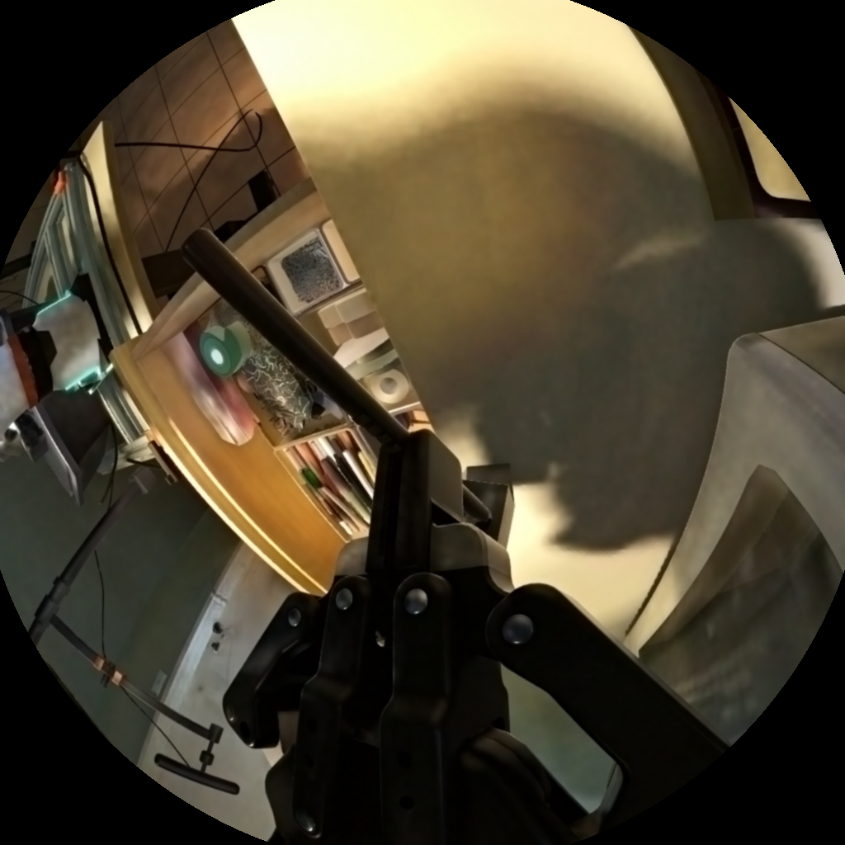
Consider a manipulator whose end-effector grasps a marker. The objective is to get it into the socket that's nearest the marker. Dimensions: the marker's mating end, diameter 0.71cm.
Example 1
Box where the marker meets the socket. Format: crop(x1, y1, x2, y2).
crop(430, 470, 530, 570)
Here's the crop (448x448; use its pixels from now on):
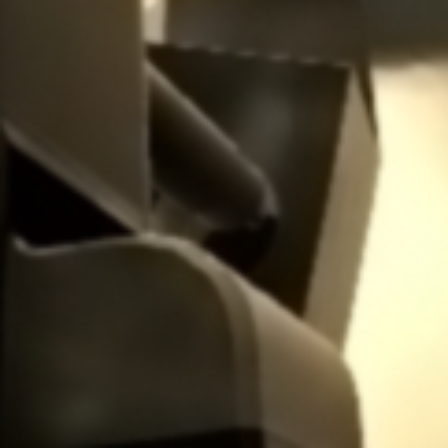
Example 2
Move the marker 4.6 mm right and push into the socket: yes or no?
No. That move goes the wrong way. Swing the marker's tail end 12° right and 8° down in the image, pivoting on its leading end. Shift the marker 4.6 mm left. Then guide it straight in.
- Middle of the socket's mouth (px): [213, 222]
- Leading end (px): [258, 220]
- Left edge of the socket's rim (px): [150, 229]
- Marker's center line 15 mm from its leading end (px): [191, 161]
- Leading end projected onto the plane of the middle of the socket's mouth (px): [263, 227]
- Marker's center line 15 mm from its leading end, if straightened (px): [229, 179]
